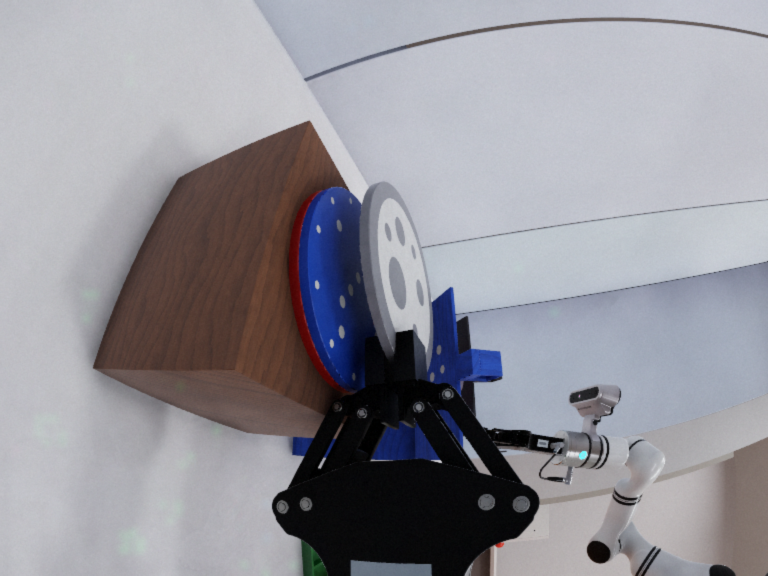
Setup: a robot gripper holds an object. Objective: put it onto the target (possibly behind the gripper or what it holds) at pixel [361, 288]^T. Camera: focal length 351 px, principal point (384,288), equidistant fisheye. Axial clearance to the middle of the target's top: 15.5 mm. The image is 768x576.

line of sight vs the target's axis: 69°
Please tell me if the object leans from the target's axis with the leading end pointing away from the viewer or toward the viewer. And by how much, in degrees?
away, 1°
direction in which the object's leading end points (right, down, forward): [-0.93, 0.17, 0.32]
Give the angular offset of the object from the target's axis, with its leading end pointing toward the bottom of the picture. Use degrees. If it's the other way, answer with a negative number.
1
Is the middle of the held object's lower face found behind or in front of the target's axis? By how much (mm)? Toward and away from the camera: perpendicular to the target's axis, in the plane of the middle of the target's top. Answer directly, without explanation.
behind, 11 mm
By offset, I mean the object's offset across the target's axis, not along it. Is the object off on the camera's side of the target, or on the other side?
the other side
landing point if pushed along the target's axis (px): (369,285)
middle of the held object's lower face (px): (400,280)
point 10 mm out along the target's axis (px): (382,285)
